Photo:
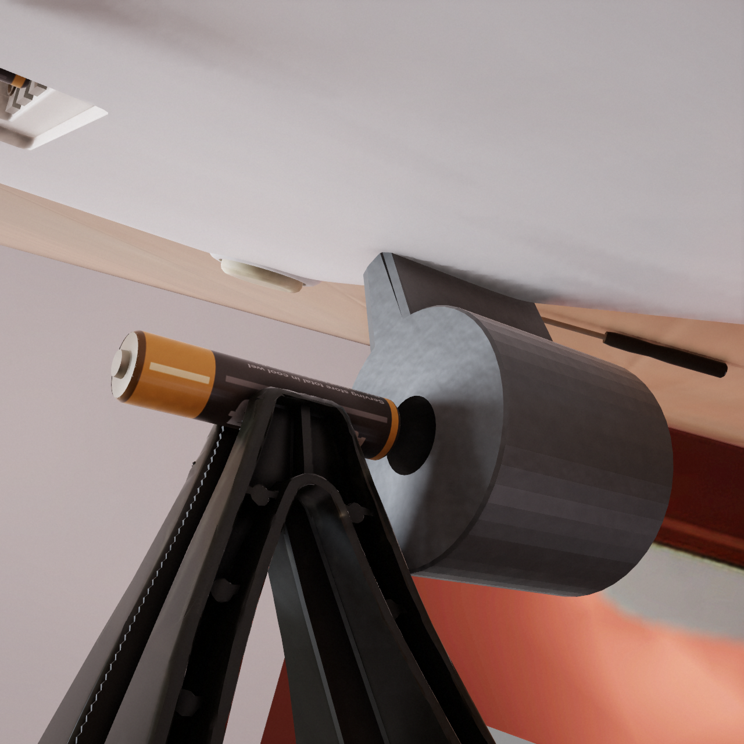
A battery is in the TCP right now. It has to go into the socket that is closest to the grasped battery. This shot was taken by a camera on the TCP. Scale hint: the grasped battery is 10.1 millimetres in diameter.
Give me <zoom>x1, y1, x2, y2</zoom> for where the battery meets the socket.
<zoom>130, 230, 510, 610</zoom>
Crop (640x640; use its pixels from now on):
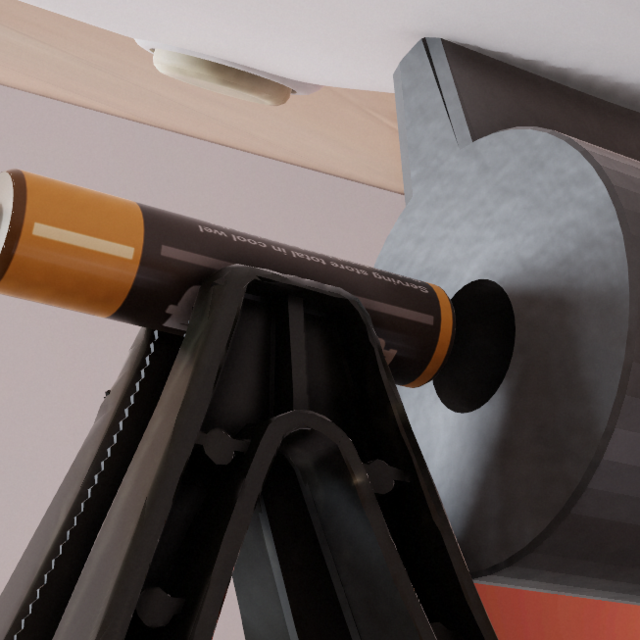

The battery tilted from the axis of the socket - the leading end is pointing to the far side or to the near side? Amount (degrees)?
0°

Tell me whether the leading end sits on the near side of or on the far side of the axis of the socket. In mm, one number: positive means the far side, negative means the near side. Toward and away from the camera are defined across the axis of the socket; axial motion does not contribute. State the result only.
3.2

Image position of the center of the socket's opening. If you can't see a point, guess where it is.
(471, 345)

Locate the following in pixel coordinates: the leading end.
(427, 337)

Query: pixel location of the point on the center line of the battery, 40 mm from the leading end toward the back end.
(33, 238)

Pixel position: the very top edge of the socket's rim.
(487, 279)

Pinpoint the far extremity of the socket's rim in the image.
(433, 336)

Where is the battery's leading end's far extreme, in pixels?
(399, 330)

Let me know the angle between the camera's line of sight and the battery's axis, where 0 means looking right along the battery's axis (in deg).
56°

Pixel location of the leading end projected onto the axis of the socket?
(447, 339)

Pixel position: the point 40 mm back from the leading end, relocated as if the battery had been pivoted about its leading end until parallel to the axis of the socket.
(33, 240)

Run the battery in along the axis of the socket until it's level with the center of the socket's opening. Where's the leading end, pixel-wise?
(451, 343)
